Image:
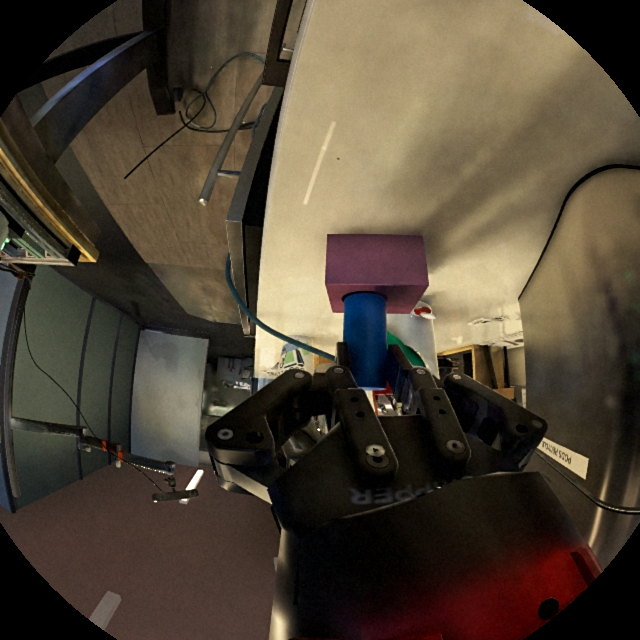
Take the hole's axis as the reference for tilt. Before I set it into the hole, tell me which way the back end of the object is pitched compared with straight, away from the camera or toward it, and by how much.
Toward the camera by 4°
